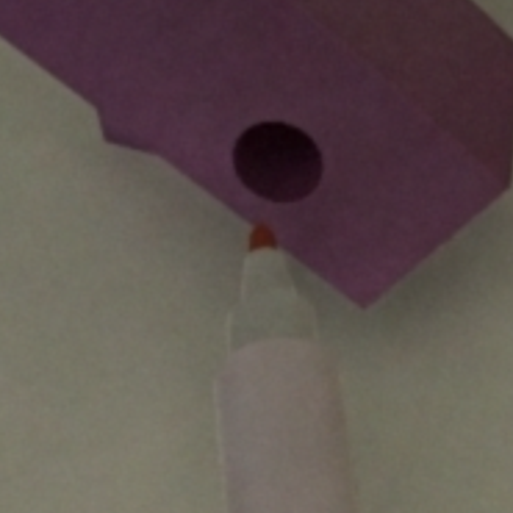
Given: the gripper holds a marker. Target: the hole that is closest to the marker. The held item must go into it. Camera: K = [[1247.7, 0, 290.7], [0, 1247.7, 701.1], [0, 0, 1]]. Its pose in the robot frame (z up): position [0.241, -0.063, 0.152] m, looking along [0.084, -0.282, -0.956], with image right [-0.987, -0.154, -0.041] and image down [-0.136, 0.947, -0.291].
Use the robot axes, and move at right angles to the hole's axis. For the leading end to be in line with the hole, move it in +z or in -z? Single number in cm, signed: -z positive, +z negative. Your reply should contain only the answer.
+0.1
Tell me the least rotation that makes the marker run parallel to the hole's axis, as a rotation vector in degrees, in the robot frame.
[7, 3, -14]
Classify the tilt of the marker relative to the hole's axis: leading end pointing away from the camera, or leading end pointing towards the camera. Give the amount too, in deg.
Towards, 4 deg
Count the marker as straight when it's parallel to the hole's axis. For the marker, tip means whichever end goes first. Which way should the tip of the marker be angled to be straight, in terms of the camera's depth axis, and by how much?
Away from the camera, 4°
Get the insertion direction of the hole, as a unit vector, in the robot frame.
[0.00, -0.97, -0.24]
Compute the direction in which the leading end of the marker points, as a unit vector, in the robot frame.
[0.25, -0.96, -0.11]
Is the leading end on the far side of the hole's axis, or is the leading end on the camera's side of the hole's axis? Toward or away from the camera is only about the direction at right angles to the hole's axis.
Camera's side
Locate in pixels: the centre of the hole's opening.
(277, 163)
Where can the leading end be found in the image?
(260, 225)
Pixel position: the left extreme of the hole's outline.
(232, 149)
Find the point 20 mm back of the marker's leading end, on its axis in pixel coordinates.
(274, 354)
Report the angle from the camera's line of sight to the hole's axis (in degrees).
37 deg
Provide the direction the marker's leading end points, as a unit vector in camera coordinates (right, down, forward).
[-0.09, -0.91, 0.39]
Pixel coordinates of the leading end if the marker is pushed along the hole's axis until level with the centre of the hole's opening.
(277, 158)
